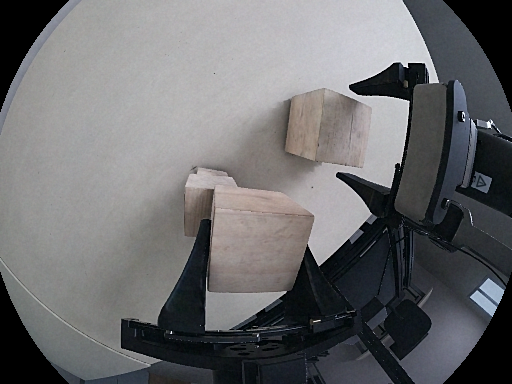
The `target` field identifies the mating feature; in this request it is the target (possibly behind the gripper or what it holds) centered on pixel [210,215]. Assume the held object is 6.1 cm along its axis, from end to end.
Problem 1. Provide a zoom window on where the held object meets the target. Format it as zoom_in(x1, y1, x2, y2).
zoom_in(170, 150, 350, 330)
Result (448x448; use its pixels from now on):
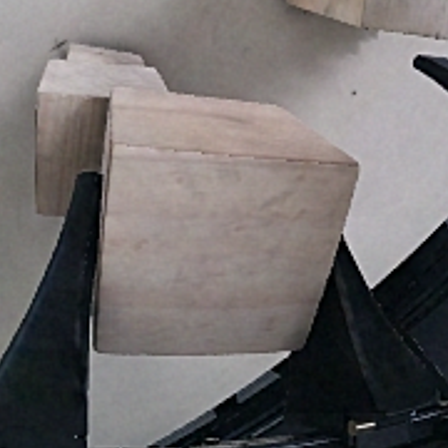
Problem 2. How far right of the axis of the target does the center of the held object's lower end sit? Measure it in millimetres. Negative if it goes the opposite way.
28.1
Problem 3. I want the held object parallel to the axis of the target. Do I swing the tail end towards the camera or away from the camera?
Away
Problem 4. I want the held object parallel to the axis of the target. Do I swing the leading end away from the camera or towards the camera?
Towards
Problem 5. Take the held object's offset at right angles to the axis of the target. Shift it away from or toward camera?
Toward
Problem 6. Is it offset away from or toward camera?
Away
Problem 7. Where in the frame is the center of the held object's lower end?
(185,176)
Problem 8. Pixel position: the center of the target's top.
(101,162)
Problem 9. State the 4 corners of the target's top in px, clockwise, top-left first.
(36,92), (175,102), (159,221), (34,216)
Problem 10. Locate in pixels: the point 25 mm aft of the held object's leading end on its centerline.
(197,206)
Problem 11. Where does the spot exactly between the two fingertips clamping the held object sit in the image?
(203,199)
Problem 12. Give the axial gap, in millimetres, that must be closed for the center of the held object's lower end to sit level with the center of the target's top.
6.8 mm
